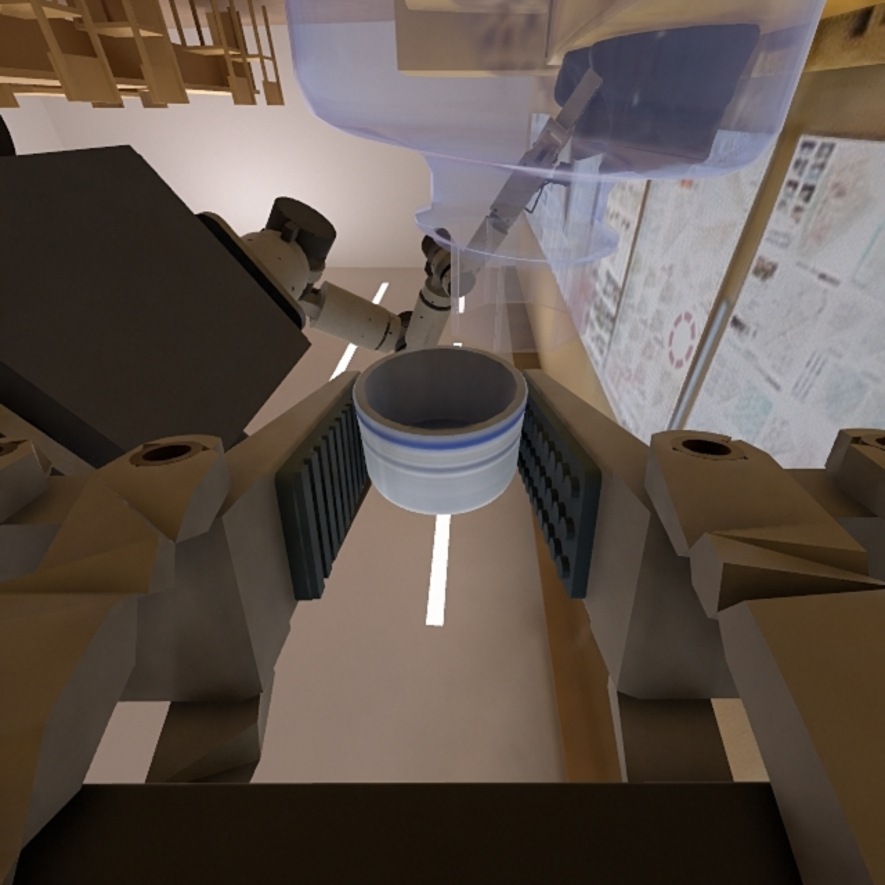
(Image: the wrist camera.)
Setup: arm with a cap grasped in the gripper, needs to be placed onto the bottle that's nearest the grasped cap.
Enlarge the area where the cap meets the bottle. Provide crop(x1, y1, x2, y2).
crop(120, 170, 650, 700)
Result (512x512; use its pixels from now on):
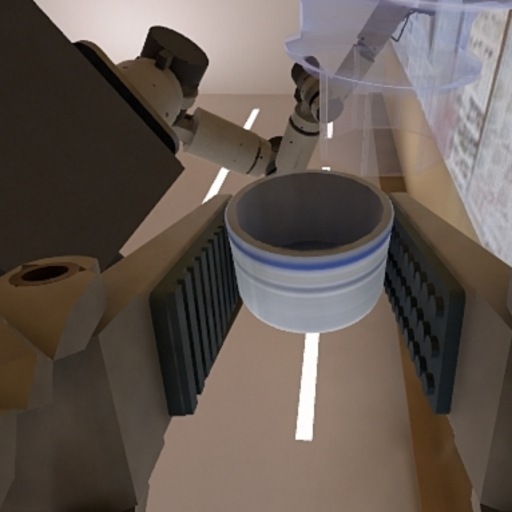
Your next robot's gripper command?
Move the cap 14.7 mm right and 13.2 mm to the far side. Then guide it straight on.
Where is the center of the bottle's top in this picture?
[382, 148]
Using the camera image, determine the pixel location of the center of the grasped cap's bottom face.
[309, 206]
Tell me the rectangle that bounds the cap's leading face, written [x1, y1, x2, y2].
[224, 168, 393, 258]
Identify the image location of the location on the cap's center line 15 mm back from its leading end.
[310, 263]
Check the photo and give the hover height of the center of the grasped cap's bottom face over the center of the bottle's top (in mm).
6.9
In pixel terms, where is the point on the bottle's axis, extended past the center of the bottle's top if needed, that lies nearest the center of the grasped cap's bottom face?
[379, 178]
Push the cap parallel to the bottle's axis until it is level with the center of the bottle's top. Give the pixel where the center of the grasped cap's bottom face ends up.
[308, 174]
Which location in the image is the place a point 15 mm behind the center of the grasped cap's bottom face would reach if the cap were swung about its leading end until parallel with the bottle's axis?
[310, 264]
